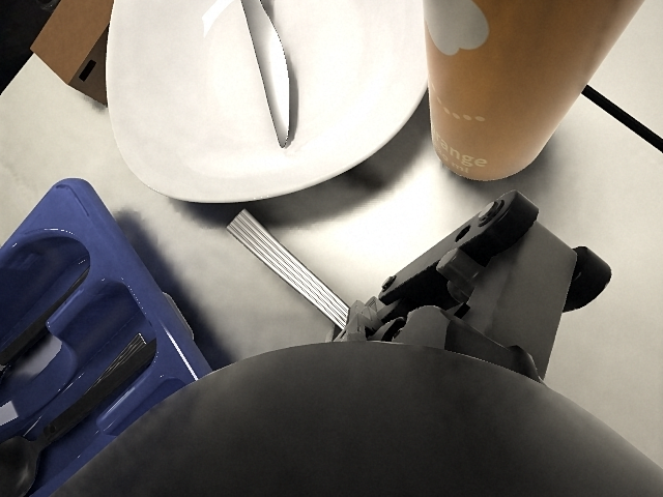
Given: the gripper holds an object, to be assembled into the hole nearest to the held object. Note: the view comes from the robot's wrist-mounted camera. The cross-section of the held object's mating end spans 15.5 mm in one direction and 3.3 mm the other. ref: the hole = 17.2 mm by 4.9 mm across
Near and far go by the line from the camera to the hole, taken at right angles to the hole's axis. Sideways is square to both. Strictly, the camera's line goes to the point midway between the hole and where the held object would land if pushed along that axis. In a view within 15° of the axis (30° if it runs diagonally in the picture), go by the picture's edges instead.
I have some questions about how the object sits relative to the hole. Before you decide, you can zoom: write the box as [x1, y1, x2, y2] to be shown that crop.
[0, 0, 390, 390]
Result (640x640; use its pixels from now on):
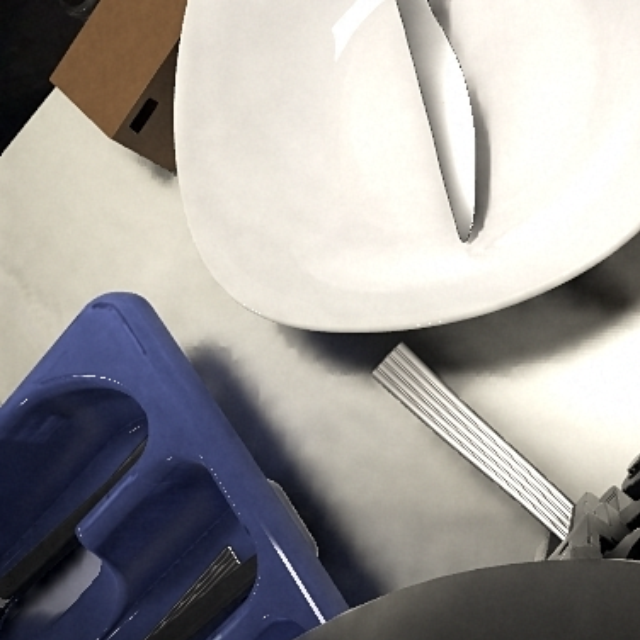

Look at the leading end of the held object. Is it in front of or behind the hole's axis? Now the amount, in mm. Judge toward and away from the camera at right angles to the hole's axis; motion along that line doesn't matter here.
6.8 mm in front

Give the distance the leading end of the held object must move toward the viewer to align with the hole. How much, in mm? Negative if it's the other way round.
-6.8

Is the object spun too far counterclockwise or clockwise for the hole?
Clockwise

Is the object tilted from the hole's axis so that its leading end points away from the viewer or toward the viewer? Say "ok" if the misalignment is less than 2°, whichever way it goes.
Away

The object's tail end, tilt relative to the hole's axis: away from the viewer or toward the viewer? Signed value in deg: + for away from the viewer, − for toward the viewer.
-3.5

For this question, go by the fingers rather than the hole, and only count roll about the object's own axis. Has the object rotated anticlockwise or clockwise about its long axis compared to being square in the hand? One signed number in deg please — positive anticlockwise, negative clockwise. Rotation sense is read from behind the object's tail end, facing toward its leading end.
-11.6
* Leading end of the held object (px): (386, 358)
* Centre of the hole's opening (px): (143, 115)
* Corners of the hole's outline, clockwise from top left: (149, 96), (159, 103), (137, 134), (127, 128)
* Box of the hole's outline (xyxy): [127, 96, 159, 134]
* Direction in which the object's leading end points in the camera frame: [-0.71, -0.60, 0.36]
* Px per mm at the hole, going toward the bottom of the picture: 2.3
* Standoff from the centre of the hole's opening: 177.6 mm
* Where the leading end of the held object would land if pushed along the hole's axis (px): (122, 111)
